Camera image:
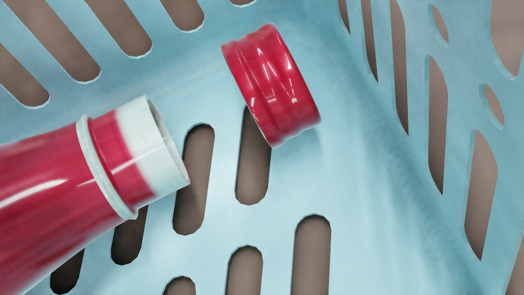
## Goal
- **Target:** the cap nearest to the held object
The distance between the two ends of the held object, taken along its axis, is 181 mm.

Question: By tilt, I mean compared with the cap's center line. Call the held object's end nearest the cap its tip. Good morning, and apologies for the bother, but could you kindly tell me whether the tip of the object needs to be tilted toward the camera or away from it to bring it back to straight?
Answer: Toward
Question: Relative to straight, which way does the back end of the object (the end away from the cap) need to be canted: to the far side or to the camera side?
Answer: Far side
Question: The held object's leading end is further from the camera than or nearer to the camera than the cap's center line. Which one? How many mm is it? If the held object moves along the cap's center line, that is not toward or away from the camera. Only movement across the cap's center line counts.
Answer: Can't tell exactly from this view: probably between 8.0 mm nearer and 18.0 mm further. I'd look again from closer, or from another side.
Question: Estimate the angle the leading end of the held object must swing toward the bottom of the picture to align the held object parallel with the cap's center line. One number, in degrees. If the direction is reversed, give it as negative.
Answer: -1.2
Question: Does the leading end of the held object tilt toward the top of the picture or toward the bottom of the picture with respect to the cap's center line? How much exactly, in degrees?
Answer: down, 1.2 deg
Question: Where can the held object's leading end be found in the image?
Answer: [168, 139]
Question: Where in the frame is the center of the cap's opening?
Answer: [246, 98]
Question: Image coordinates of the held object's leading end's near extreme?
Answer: [163, 141]
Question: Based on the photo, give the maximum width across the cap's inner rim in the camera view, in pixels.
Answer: 105 px
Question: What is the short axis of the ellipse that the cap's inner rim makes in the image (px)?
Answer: 5 px
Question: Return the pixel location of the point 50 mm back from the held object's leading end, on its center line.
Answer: [9, 215]
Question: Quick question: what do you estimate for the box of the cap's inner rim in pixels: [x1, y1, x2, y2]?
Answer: [222, 51, 269, 144]
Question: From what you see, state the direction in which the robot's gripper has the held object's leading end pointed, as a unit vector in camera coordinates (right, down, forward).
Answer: [0.90, -0.43, 0.02]
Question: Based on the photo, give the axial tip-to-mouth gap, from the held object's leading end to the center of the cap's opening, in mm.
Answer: 25.5 mm
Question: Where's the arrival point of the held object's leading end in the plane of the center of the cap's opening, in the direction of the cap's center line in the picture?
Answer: [247, 98]
